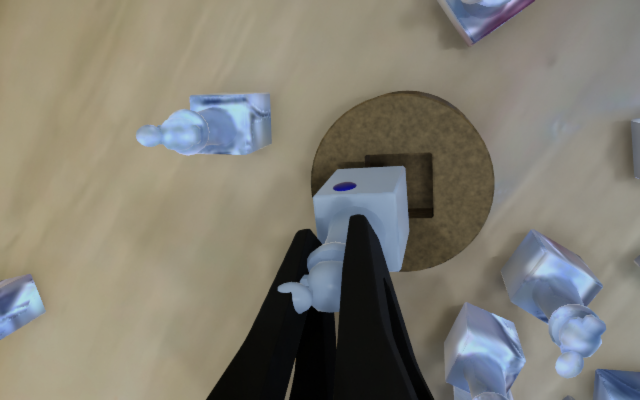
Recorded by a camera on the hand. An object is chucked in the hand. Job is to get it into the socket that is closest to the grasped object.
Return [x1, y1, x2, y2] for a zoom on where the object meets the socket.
[250, 110, 480, 340]
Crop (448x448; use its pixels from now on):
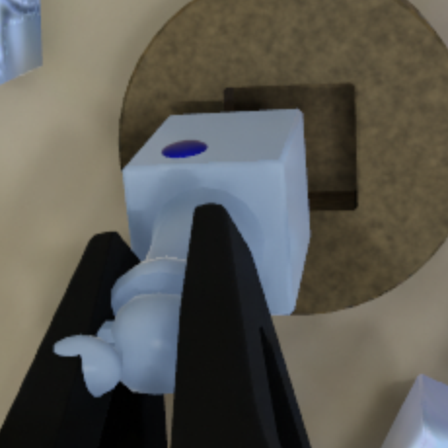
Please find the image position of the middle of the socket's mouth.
(290, 149)
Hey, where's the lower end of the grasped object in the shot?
(239, 176)
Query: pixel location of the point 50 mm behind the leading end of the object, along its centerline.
(185, 287)
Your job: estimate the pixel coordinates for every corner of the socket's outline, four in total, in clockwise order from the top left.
(223, 87), (354, 82), (357, 210), (229, 212)
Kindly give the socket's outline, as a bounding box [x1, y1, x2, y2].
[223, 82, 357, 212]
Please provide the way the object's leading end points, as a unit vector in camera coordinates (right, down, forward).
[0.24, -0.29, 0.93]
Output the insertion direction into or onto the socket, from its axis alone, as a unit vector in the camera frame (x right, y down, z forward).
[0.21, -0.23, 0.95]
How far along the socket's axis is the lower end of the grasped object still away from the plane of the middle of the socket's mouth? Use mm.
Can't tell exactly when looking along the axis: roughly 0 to 19 mm. A side view would help.
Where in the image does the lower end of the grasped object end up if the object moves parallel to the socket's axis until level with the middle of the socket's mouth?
(248, 157)
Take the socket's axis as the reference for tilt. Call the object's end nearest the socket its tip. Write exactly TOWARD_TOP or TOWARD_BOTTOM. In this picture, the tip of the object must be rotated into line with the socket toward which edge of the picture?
TOWARD_BOTTOM
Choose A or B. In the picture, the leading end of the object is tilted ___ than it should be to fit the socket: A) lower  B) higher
B
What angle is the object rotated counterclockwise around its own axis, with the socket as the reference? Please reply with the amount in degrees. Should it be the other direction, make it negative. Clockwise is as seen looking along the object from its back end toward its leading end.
1.4
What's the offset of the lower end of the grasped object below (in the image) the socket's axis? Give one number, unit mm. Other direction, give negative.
2.1
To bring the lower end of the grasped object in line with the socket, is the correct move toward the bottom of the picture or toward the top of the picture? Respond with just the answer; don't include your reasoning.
up
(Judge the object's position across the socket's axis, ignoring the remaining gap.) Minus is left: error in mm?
-8.0 mm
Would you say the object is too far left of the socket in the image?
Yes
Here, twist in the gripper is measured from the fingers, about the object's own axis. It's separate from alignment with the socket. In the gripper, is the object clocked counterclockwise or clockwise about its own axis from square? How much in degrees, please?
clockwise, 8.3 deg
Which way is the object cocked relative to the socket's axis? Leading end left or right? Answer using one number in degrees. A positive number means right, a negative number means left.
1.4
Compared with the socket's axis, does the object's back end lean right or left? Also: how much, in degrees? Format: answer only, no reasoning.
left, 1.4 deg
